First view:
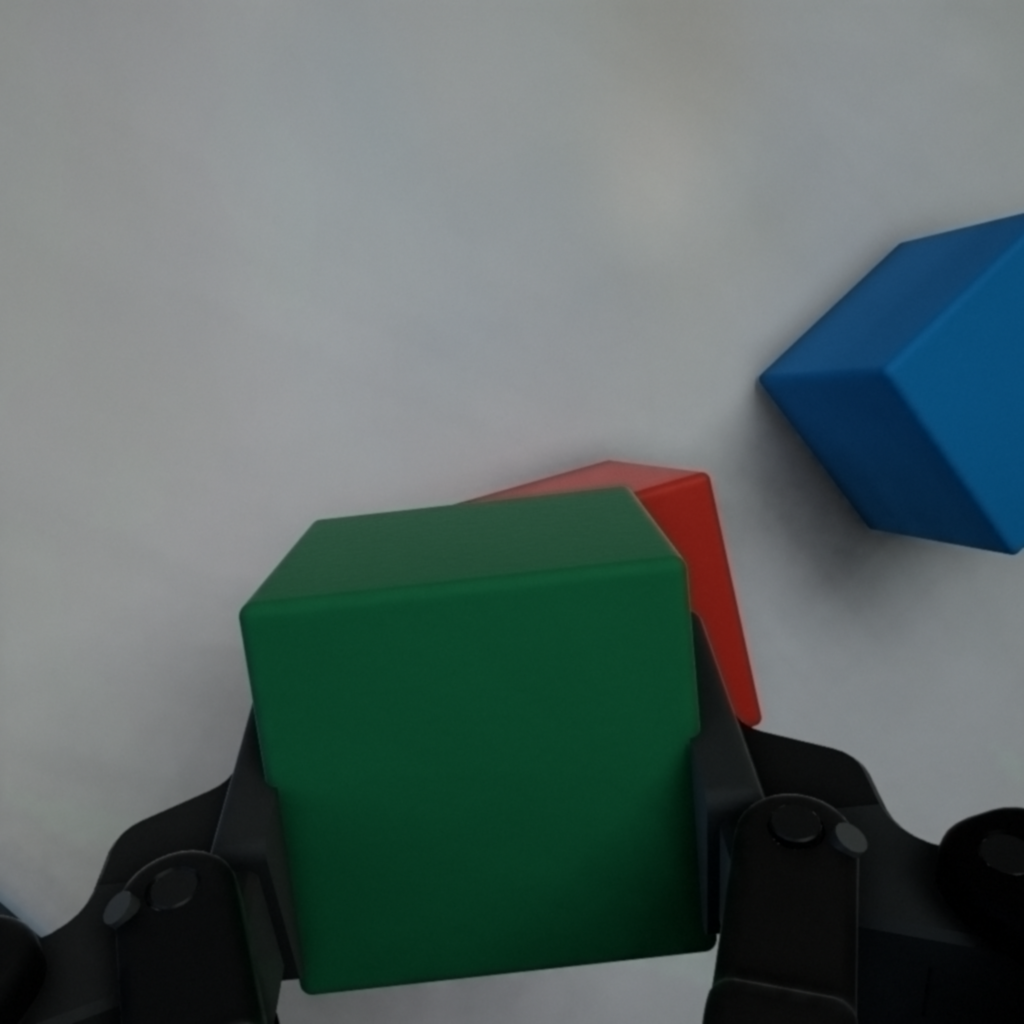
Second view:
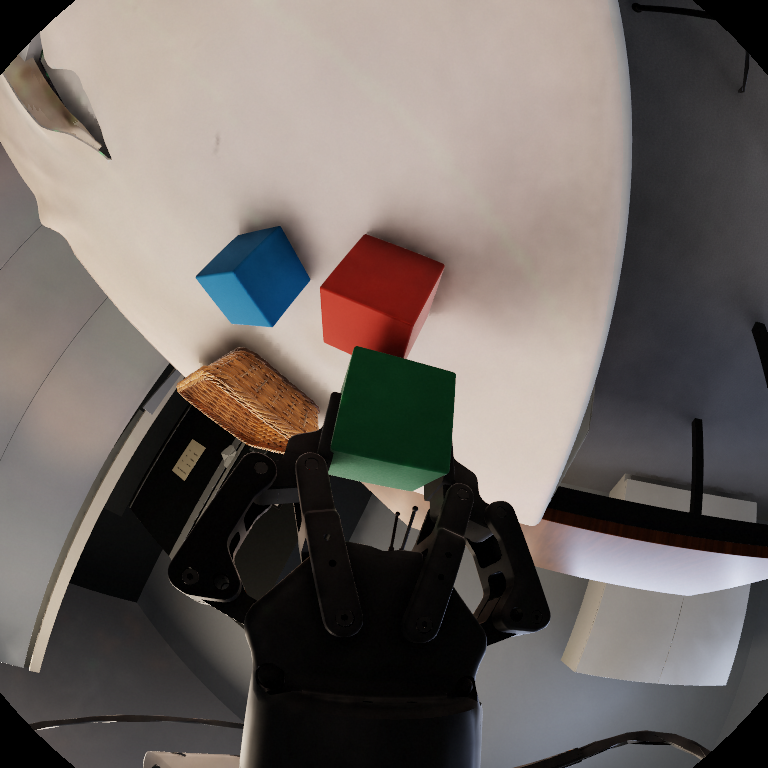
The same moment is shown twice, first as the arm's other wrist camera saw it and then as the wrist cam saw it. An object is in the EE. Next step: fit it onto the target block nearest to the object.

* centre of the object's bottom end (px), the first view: [488, 649]
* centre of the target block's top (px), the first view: [617, 640]
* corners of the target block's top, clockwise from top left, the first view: [451, 547], [712, 469], [767, 725], [520, 815]
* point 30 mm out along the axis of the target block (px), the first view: [690, 682]
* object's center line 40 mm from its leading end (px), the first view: [486, 752]
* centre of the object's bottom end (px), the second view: [393, 381]
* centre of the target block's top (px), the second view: [361, 335]
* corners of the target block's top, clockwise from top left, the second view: [318, 286], [413, 326], [397, 377], [322, 343]
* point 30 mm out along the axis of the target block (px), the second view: [333, 380]
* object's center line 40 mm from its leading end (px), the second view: [381, 454]
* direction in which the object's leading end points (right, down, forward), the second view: [0.15, -0.86, 0.48]
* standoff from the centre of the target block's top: 11.9 mm
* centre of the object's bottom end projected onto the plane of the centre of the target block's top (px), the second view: [402, 364]
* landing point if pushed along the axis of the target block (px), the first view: [470, 634]

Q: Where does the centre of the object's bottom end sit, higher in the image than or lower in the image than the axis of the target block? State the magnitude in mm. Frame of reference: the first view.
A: higher, 2.8 mm

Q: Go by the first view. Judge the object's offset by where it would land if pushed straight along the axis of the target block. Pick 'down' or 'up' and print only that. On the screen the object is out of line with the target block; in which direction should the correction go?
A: down

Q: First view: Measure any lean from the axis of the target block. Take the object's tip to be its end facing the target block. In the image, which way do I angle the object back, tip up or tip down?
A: Tip down

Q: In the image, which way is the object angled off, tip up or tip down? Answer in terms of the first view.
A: Tip up

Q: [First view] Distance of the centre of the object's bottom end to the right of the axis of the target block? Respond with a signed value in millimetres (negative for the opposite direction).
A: -26.9

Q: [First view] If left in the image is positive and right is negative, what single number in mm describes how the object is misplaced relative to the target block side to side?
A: +26.9 mm

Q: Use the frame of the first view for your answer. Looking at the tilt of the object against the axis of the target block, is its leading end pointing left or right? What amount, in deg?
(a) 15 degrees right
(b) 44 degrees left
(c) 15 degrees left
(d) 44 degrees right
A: a

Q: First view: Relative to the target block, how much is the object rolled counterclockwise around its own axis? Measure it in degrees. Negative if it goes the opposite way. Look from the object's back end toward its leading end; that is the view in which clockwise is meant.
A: -7

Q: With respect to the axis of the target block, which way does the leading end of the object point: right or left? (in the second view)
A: left
